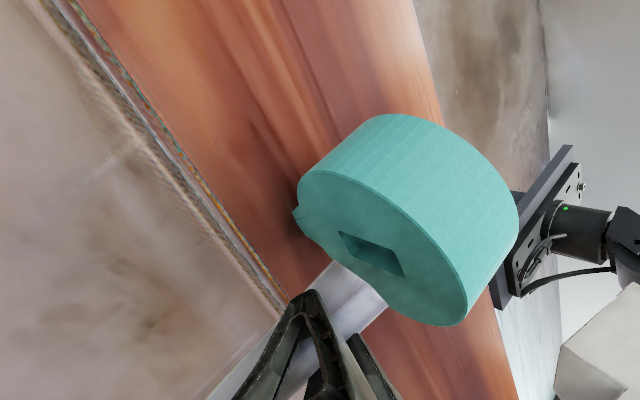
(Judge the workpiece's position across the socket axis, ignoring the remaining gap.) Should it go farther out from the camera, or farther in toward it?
Farther in toward the camera, 4.2 mm.
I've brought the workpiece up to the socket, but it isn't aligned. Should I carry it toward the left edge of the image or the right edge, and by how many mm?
The left edge, 4.7 mm
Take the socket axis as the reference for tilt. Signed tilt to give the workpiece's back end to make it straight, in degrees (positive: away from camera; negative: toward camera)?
-13°
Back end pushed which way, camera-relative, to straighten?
Toward the camera.
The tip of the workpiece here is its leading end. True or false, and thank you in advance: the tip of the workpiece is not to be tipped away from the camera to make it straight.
False
